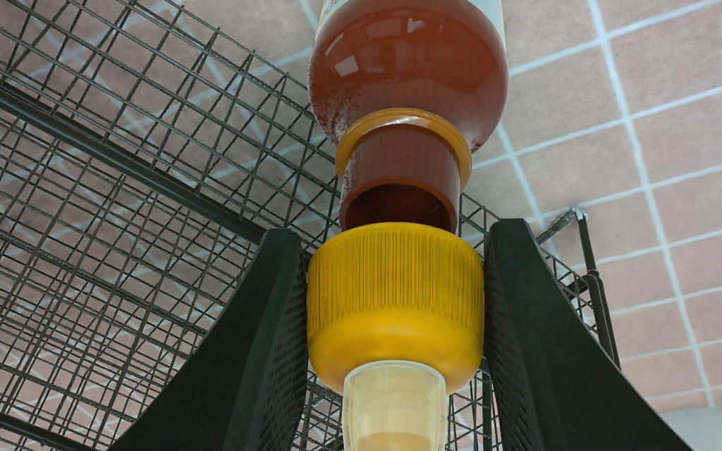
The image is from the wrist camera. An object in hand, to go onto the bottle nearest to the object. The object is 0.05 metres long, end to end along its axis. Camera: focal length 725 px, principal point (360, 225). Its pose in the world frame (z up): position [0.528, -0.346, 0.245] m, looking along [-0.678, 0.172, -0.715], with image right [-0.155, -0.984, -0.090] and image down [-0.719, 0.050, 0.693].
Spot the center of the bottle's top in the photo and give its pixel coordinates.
(397, 223)

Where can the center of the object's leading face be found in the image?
(395, 273)

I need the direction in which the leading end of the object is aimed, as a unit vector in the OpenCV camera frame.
[0.02, -0.80, 0.60]

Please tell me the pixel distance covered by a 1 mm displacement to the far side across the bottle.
3.5

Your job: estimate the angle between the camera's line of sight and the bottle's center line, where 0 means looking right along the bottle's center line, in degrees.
44

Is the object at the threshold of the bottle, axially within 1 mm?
no

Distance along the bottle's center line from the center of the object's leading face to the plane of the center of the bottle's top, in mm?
16 mm

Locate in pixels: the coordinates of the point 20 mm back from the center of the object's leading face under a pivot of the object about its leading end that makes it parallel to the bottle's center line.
(388, 362)

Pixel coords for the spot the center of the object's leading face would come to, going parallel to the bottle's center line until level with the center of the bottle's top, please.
(399, 216)

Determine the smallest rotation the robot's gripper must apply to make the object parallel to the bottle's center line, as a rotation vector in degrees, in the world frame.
[-2, 9, 0]

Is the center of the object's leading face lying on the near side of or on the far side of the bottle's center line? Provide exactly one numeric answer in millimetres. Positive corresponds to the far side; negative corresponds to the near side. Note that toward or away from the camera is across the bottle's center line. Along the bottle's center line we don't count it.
-2

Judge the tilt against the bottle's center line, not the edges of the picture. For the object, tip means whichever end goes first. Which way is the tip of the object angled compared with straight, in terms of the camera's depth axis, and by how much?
Toward the camera, 9°

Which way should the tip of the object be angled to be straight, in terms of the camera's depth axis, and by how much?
Away from the camera, 9°

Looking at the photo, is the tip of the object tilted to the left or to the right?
To the left.

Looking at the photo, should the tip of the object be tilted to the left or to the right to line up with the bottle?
To the right.

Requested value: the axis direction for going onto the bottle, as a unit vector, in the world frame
[0.00, 0.00, -1.00]

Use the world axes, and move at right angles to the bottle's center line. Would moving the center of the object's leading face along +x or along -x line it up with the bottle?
-x
